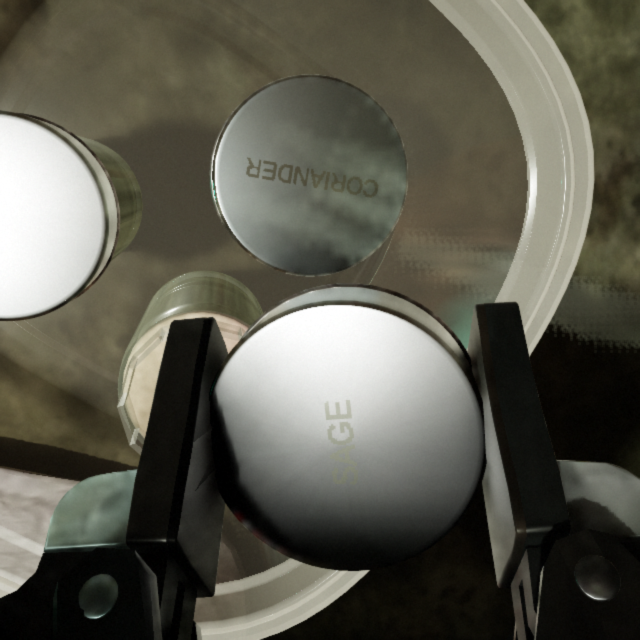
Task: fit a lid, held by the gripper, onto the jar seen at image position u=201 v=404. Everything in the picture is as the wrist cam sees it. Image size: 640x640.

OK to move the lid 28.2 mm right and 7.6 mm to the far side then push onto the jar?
Not yet. That move goes the wrong way. Tilt the lid's rear end 15.4° right and 3.7° to the far side, pivoting on its leading end. Shift the lid 28.2 mm left and 7.6 mm to the far side. Then slide it straight on.
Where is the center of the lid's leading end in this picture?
[349, 411]
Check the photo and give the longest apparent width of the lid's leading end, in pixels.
262
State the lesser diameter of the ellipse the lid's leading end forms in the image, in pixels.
247
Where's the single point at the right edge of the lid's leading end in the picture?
[481, 392]
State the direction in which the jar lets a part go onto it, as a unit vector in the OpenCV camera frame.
[-0.15, -0.20, 0.97]
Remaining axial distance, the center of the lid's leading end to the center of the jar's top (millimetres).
45.0 mm
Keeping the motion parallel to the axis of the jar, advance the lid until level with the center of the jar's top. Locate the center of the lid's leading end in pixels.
[312, 347]
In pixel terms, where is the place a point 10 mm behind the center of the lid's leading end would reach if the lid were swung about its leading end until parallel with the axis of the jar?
[361, 433]
